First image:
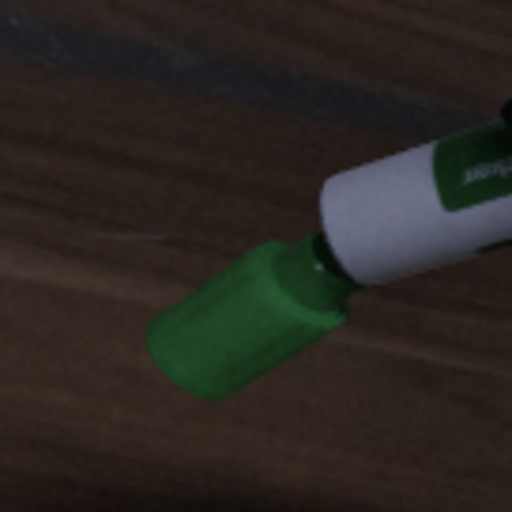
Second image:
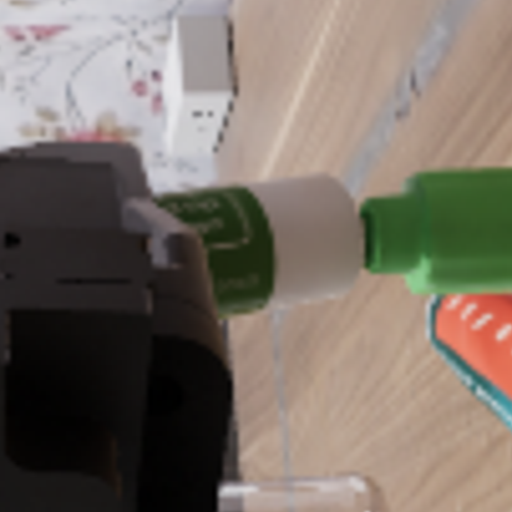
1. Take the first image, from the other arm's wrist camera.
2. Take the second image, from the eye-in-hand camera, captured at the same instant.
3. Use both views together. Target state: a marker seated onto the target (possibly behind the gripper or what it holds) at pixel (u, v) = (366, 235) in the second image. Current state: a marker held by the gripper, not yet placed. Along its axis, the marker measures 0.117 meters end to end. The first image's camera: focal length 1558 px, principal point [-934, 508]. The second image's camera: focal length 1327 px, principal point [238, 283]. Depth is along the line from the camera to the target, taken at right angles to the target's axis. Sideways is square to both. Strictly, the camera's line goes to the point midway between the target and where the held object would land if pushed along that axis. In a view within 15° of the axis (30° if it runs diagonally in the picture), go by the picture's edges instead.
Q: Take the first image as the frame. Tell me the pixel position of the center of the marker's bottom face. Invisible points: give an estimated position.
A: [349, 231]
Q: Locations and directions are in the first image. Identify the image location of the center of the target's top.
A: [340, 258]
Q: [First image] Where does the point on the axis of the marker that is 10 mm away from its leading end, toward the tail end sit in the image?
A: [430, 206]
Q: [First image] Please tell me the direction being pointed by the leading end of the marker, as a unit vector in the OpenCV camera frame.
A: [-0.46, 0.21, 0.86]
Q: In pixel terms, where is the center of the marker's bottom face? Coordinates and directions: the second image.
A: [330, 234]
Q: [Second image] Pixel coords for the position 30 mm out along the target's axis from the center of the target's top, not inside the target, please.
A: [144, 244]
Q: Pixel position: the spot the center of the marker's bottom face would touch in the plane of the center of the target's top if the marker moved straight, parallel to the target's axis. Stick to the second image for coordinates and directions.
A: [361, 233]
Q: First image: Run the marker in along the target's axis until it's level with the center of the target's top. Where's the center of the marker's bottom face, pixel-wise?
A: [323, 249]
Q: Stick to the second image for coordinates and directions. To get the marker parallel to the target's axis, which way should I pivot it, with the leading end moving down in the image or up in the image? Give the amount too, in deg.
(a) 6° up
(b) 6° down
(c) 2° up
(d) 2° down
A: b
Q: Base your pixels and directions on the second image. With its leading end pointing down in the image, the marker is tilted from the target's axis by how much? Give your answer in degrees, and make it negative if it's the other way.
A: -6
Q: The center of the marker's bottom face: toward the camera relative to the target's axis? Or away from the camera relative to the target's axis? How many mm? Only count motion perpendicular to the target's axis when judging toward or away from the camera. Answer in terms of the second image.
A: Away, 2.8 mm
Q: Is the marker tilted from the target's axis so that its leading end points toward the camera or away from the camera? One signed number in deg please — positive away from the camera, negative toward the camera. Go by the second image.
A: 20
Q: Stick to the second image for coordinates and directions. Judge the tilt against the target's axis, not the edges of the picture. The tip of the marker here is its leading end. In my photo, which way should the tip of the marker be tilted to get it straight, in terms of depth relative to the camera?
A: Toward the camera
